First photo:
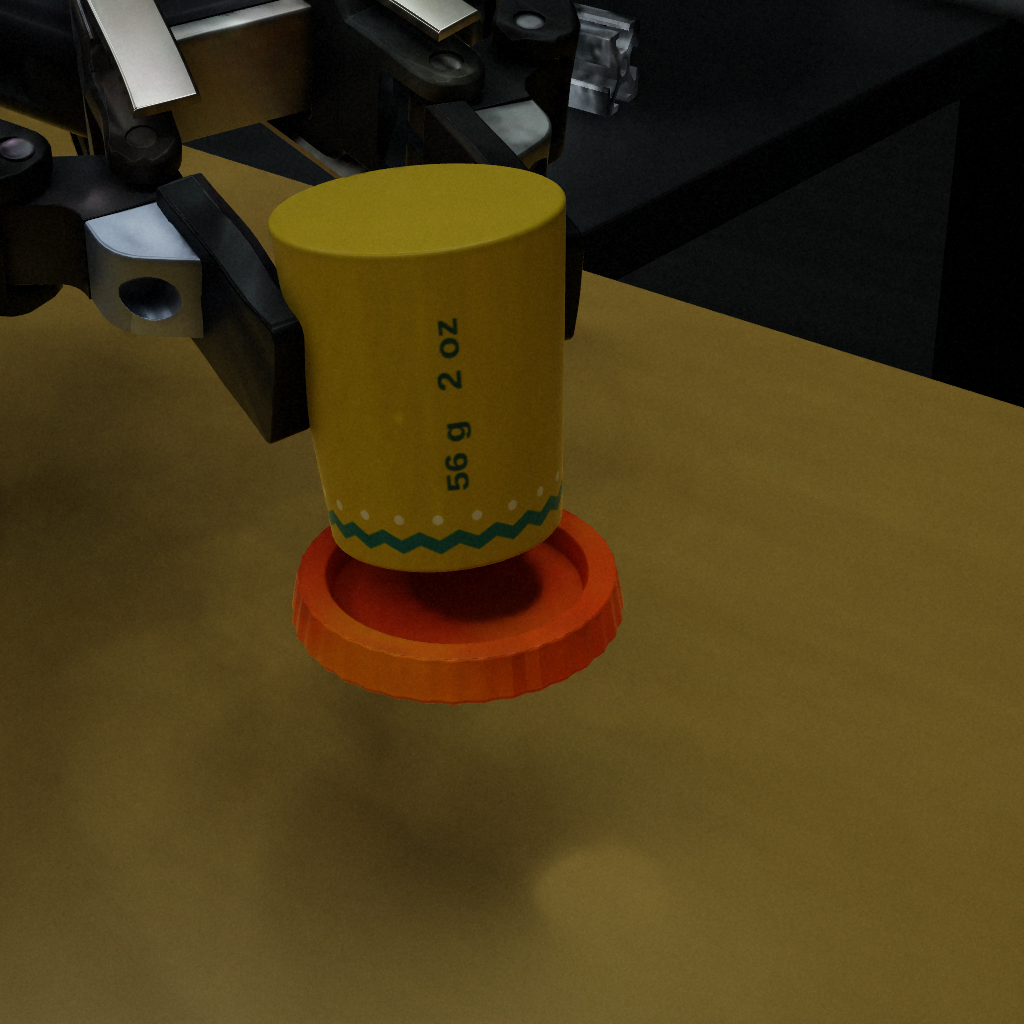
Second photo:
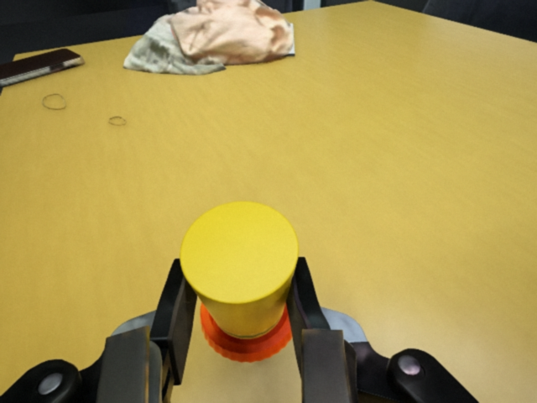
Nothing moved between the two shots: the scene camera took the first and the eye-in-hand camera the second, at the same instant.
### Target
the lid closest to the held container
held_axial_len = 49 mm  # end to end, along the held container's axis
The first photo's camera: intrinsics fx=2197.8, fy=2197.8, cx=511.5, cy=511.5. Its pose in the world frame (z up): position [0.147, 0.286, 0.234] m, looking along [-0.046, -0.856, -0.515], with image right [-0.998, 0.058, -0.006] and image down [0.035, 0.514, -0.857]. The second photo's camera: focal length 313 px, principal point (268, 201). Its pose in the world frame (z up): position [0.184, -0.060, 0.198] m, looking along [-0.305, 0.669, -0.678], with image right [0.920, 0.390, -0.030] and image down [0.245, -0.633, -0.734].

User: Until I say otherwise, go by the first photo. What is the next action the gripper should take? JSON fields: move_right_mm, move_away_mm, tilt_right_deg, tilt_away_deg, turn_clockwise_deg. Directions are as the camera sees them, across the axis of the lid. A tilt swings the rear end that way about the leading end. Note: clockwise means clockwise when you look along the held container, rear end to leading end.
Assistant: {"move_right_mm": 1.3, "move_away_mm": -2.2, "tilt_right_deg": 4, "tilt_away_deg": -6, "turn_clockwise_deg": 0}
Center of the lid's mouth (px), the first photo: (457, 568)
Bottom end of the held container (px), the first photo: (447, 521)
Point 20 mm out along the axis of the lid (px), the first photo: (454, 452)
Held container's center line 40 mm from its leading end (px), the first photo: (422, 266)
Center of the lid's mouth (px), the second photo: (248, 303)
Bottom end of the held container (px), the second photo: (248, 301)
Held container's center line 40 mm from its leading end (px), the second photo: (241, 258)
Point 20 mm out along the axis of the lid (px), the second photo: (245, 281)
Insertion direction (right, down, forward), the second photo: [0.03, 0.73, 0.68]
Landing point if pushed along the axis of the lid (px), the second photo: (249, 308)
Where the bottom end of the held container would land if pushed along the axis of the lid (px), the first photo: (448, 560)
